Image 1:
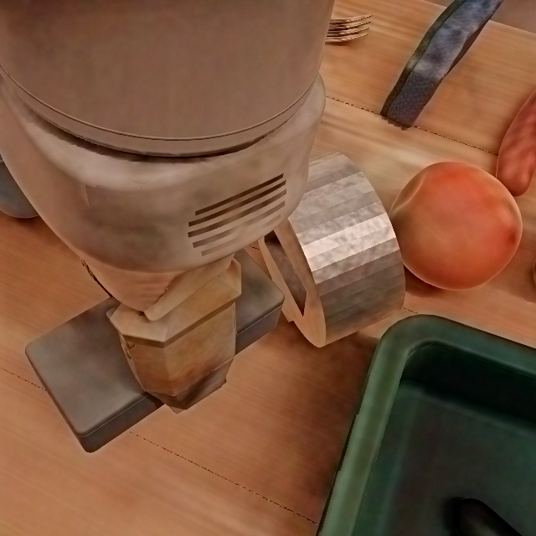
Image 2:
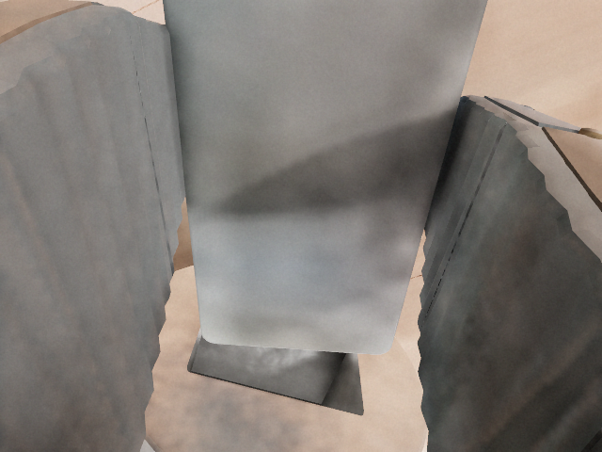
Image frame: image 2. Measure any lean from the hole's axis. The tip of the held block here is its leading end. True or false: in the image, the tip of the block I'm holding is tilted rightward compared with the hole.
True
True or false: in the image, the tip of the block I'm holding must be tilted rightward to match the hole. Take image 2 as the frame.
False
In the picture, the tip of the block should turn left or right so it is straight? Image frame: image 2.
left
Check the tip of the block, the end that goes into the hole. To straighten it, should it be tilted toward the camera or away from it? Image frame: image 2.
Toward the camera
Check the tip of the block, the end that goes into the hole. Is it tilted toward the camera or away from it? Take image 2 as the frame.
Away from it
